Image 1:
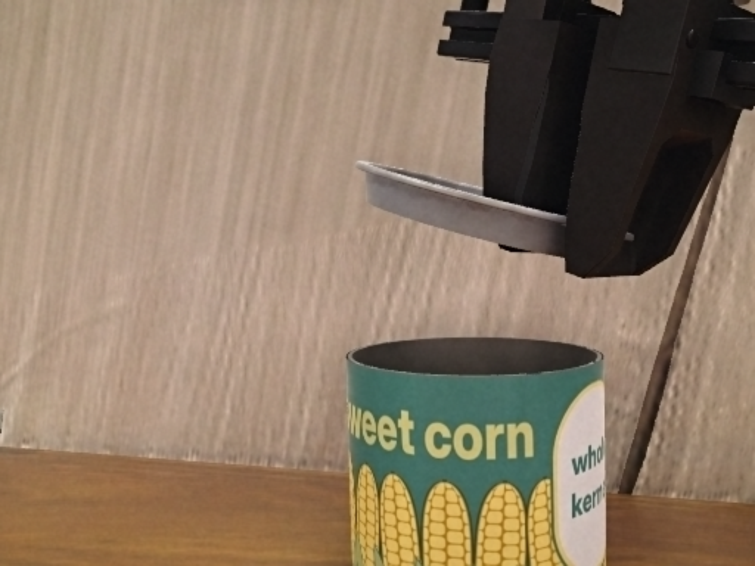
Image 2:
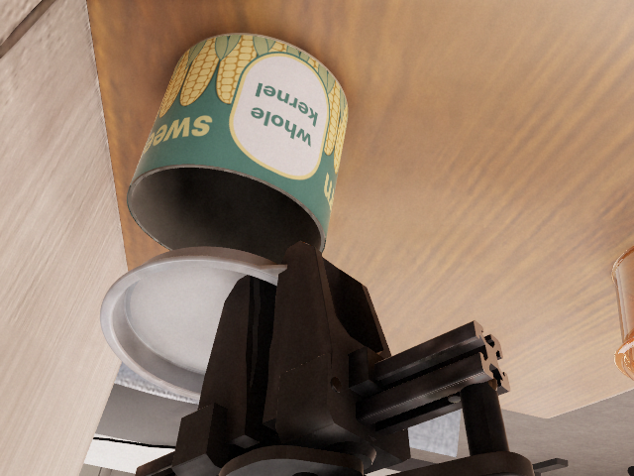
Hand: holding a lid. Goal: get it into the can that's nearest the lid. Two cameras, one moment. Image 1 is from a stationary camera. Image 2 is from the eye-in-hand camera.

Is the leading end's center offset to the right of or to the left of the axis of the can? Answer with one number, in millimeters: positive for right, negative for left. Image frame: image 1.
+3.2

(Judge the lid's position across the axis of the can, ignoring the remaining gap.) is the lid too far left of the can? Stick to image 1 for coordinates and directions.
no

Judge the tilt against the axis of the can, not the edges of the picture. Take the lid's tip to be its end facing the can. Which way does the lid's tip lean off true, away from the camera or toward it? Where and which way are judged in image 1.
Away

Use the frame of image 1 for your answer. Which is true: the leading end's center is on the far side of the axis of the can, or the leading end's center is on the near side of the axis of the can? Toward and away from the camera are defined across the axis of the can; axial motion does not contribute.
Near side

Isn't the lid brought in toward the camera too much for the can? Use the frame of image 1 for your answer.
Yes

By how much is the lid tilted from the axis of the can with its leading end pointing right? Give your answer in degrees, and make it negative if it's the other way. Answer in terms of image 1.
-16

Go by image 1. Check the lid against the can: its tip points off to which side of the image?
Left
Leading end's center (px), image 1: (482, 228)
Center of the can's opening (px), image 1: (471, 354)
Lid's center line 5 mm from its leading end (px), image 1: (487, 208)
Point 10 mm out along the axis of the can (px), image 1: (471, 315)
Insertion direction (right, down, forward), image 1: [0.03, 1.00, 0.06]
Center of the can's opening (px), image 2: (226, 226)
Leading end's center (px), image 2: (224, 318)
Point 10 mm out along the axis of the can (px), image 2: (219, 253)
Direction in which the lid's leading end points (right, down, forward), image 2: [0.07, -0.69, 0.72]
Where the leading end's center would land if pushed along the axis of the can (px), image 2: (248, 224)
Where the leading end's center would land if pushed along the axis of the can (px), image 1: (484, 359)

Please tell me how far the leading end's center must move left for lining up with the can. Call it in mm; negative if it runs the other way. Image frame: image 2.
+6.6
